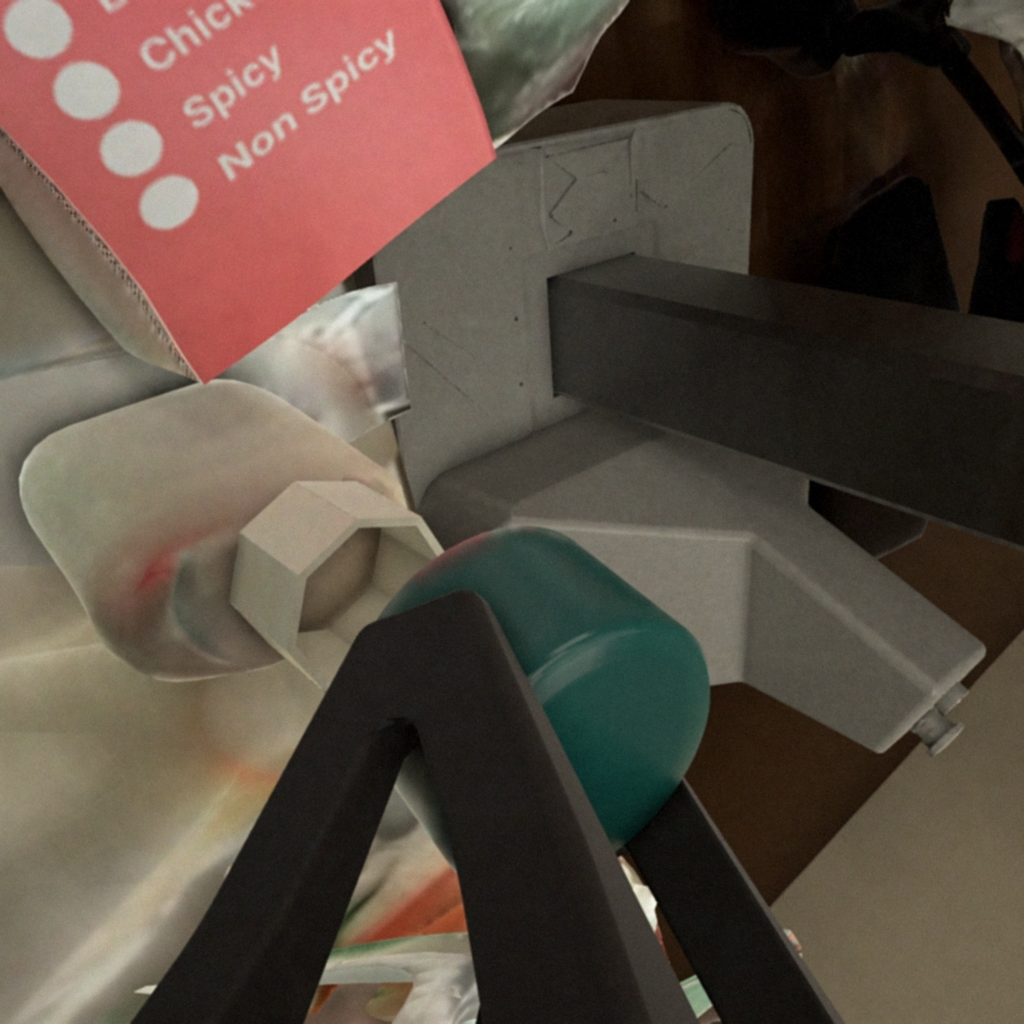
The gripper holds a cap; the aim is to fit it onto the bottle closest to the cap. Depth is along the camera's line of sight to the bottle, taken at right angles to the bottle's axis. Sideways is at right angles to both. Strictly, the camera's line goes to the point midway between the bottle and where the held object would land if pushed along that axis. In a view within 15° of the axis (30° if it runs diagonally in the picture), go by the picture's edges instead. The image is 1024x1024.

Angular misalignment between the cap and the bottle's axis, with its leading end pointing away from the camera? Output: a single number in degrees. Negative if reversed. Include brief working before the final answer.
If it were straight, the cap would be seen about 49° from end-on
It's seen about 49° from end-on
Its back end leans 49 - 49 = 0°
So: 0

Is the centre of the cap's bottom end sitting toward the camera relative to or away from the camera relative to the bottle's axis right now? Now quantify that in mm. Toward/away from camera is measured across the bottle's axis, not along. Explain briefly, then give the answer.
Leading end at [485, 655], bottle at [374, 605]
Gap along the axis ≈ 31.8 mm
Pushed straight on, it lands at [347, 564]
Its miss has a component of 45.2 px toward the camera
Scale that way ≈ 5.13 px/mm
Offset = 45.2 / 5.13 = 8.8 mm
So: 8.8 mm toward

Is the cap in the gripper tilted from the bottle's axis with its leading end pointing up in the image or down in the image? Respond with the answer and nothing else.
Up

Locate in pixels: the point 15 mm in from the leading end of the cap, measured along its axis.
[555, 728]
